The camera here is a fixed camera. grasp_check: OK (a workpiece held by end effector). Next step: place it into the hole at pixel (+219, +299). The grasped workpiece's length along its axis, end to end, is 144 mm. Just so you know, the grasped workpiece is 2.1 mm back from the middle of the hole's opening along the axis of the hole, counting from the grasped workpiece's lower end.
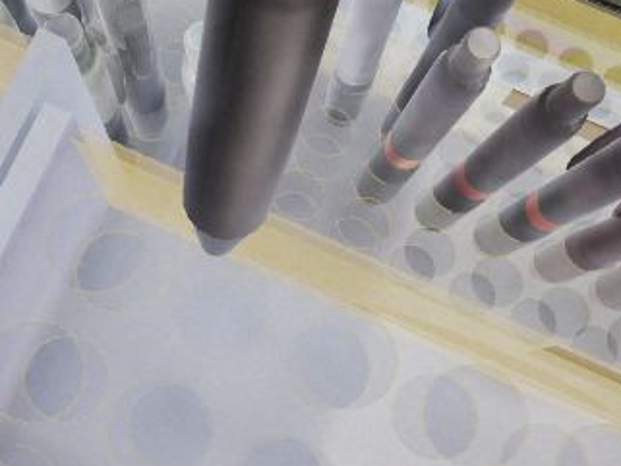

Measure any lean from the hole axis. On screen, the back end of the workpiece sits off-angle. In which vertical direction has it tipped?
Up
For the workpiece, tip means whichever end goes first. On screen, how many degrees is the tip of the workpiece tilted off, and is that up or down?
13°, down
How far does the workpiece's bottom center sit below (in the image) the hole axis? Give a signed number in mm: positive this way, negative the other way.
-6.5
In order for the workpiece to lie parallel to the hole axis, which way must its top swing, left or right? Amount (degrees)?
Left, 5 degrees
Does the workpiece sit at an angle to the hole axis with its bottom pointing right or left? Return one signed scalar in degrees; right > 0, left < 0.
-5
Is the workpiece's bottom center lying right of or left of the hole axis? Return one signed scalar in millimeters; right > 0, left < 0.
-0.4
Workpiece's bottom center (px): [216, 244]
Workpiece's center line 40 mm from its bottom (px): [255, 74]
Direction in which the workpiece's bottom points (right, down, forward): [-0.10, 0.45, 0.89]
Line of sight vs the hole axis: 7 degrees
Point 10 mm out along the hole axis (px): [218, 288]
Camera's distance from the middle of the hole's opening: 13.6 cm
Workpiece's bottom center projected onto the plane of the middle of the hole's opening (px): [216, 247]
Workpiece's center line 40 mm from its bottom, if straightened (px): [214, 167]
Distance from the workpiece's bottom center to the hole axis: 6.5 mm
